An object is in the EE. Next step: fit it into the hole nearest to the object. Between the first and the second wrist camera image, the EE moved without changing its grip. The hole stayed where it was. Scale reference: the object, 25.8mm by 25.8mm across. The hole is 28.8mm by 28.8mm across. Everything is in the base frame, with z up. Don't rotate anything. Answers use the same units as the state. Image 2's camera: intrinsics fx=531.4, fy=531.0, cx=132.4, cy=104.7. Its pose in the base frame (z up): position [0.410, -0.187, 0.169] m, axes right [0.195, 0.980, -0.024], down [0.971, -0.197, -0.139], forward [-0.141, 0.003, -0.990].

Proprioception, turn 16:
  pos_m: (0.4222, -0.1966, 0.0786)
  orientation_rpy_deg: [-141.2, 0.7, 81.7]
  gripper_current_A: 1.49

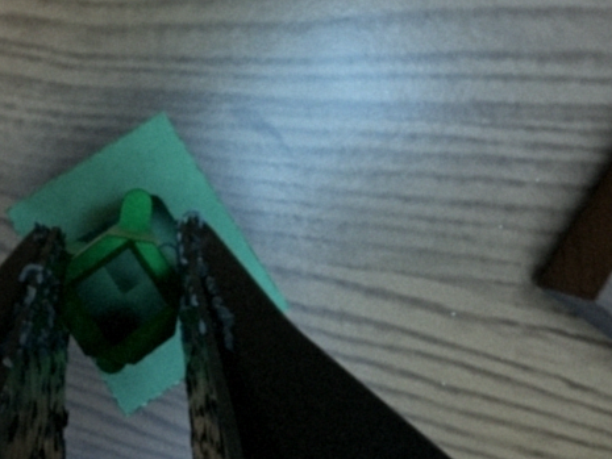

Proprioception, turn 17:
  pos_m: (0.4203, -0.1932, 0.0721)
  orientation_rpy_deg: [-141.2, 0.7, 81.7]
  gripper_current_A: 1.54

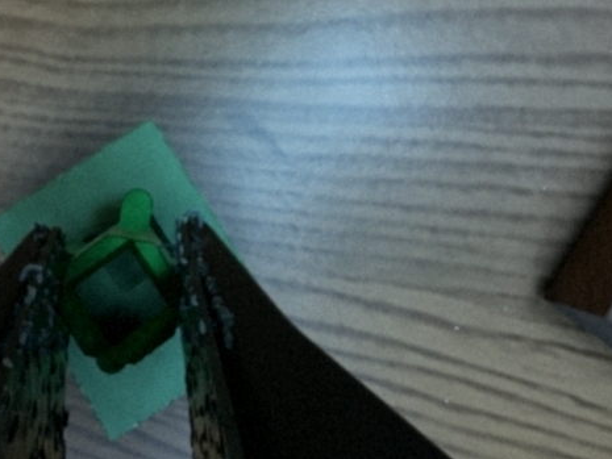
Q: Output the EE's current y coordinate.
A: -0.1932 m
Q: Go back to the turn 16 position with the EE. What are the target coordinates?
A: (0.4222, -0.1966, 0.0786)
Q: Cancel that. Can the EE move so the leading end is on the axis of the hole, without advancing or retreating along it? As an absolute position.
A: (0.4255, -0.1951, 0.0721)
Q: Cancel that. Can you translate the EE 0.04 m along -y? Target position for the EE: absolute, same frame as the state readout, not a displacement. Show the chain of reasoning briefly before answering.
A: Now at (0.4203, -0.1932, 0.0721)
Move by (0.0000, -0.0400, 0.0000)
x: 0.4203 + 0.0000 = 0.4203
y: -0.1932 - 0.0400 = -0.2332
z: 0.0721 + 0.0000 = 0.0721
=> (0.4203, -0.2332, 0.0721)
